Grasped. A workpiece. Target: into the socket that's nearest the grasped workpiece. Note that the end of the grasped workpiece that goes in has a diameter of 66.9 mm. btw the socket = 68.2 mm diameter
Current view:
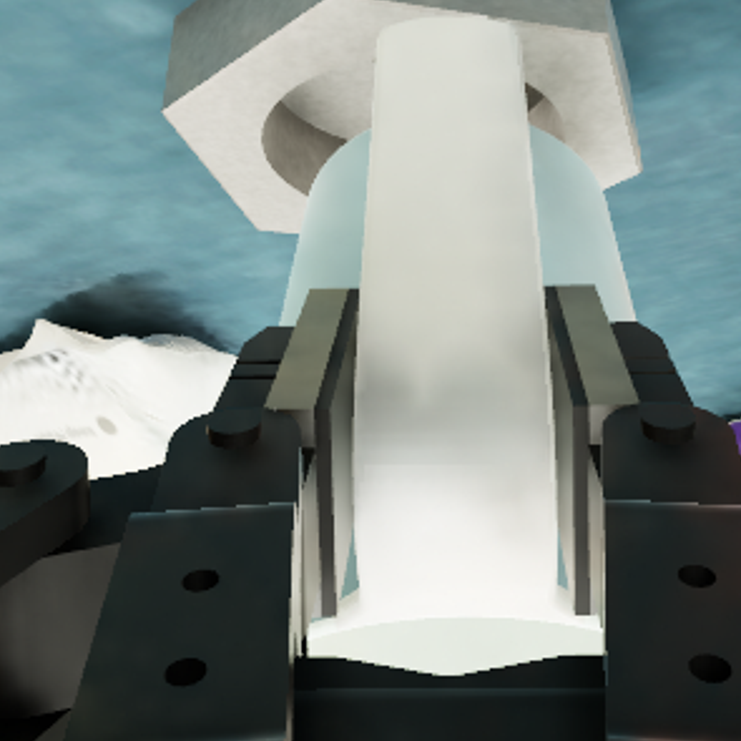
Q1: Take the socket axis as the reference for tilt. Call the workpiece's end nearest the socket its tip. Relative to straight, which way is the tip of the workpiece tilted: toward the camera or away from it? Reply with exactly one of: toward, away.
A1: away

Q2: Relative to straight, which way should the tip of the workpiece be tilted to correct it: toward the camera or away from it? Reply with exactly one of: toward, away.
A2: toward

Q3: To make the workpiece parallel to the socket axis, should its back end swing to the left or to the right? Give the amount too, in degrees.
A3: Right, 1 degree
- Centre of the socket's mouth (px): [413, 145]
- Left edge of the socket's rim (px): [261, 149]
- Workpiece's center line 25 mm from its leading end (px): [456, 308]
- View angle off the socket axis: 58 degrees
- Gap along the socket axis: 18.1 mm
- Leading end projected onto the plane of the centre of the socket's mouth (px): [452, 143]
